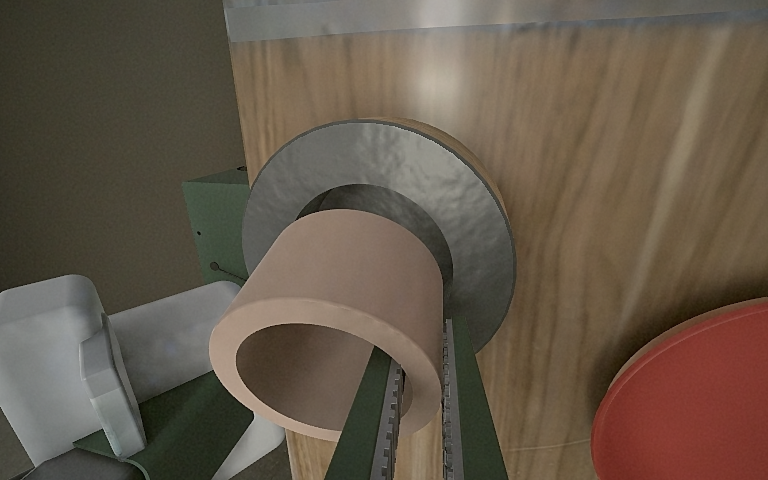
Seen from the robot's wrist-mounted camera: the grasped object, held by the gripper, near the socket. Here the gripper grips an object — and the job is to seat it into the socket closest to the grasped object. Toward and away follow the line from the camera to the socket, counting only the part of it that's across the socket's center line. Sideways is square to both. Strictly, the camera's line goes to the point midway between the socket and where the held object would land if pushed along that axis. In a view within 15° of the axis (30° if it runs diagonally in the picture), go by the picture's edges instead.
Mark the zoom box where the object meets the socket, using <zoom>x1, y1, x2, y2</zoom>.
<zoom>210, 130, 530, 450</zoom>
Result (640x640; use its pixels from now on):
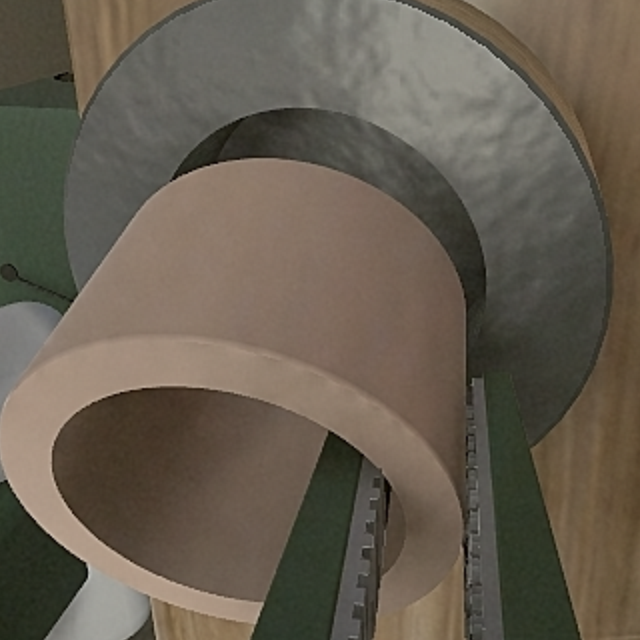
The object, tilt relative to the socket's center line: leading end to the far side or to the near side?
Near side
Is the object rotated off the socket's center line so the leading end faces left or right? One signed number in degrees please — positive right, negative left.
-12
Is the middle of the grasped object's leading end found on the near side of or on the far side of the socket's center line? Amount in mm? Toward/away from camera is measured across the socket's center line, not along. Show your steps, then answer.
Leading end at x=289, y=308, socket at x=311, y=278
Gap along the axis ≈ 10.3 mm
Pushed straight in, it lands at x=303, y=288
Its miss has a component of 13.2 px to the far side
Scale that way ≈ 3.56 px/mm
Offset = 13.2 / 3.56 = 3.7 mm
=> Far side, 3.7 mm
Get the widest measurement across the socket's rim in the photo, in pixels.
346 px
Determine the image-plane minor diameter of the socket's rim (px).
296 px
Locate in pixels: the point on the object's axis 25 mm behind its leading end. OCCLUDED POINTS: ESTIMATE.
x=262, y=394
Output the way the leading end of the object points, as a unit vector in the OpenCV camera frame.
[0.14, -0.57, 0.81]
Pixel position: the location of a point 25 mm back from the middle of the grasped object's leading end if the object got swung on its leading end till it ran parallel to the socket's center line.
x=247, y=370
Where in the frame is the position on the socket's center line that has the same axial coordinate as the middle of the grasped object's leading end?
x=298, y=298
